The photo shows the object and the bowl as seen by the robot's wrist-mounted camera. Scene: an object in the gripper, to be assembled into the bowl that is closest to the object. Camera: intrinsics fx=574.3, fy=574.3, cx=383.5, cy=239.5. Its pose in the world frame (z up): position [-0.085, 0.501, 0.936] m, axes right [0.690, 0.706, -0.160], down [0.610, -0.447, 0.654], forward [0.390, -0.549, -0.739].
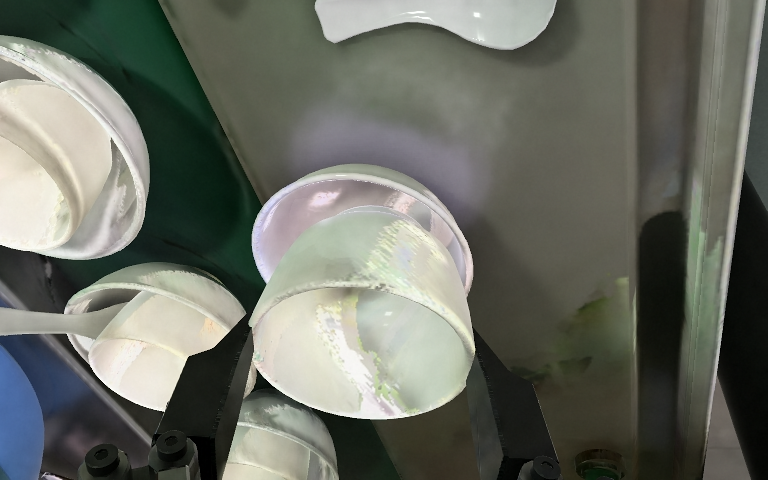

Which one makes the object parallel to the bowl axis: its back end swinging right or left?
Left
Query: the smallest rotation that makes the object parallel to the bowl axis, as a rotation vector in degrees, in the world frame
[2, -4, 0]
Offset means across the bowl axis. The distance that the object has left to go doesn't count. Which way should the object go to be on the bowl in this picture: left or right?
left
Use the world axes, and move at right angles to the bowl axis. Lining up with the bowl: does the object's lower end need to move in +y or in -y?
-y
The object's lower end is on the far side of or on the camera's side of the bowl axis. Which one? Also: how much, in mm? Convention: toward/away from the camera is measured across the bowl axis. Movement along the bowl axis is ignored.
Camera's side, 16.1 mm
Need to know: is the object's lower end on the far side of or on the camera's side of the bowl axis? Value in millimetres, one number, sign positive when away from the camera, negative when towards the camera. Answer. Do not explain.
-16.1
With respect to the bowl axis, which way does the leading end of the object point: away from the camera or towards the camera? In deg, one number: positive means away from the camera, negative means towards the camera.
-1
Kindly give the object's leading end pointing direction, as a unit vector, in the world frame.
[-0.07, -0.03, -1.00]
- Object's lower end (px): [375, 248]
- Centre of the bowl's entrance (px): [359, 267]
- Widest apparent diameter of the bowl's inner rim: 213 px
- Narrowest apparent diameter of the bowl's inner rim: 150 px
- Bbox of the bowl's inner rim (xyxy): [256, 180, 465, 335]
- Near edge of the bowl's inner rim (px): [381, 185]
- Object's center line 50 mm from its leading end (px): [359, 360]
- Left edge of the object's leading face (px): [320, 236]
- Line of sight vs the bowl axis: 46°
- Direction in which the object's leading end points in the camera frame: [0.09, -0.68, 0.73]
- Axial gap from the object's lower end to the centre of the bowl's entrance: 4.0 mm
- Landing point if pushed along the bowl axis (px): [377, 241]
